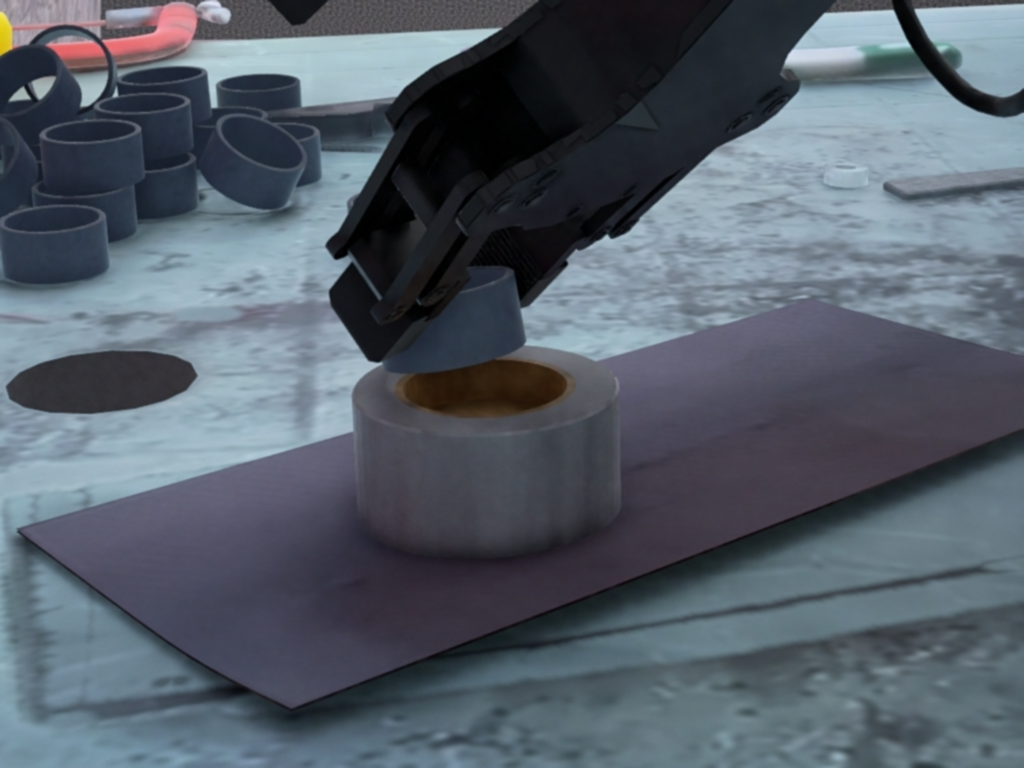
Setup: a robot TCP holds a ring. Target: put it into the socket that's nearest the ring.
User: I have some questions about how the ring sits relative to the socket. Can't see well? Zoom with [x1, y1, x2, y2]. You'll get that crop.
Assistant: [310, 160, 710, 560]
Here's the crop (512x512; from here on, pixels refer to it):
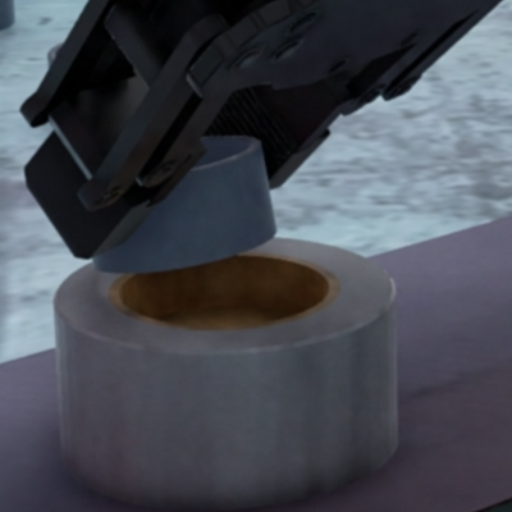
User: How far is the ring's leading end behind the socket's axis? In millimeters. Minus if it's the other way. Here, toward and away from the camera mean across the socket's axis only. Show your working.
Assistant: Lower end at x=185, y=247, socket at x=224, y=289
Gap along the axis ≈ 5.1 mm
Pushed straight in, it lands at x=186, y=277
Its miss has a component of 13.5 px away from the viewer
Scale that way ≈ 2.13 px/mm
Offset = 13.5 / 2.13 = 6.3 mm
Answer: 6.3
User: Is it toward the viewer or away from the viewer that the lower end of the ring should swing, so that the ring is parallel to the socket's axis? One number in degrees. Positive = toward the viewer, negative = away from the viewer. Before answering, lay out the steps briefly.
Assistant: If it were straight, the ring would be seen about 71° from end-on
It's seen about 78° from end-on
Its tail end leans 78 - 71 = 7° away from the viewer, so its lower end points toward the viewer
Answer: -7
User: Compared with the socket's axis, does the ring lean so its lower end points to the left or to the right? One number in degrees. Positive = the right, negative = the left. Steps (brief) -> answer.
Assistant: Lower end at x=185, y=247
10 mm back along its center line: x=173, y=186
If it were straight, that would be at x=182, y=186
The difference has a component of 9.4 px to the left
At about 6.38 px/mm, that's 9.4 / 6.38 = 1.5 mm
Its tail end leans asin(1.5 / 10) = 9° that way, so its lower end points to the right
Answer: 9
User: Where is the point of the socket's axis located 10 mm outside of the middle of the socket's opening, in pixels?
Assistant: x=222, y=229
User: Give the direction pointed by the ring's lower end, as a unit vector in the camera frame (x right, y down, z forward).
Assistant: [0.18, 0.96, 0.22]
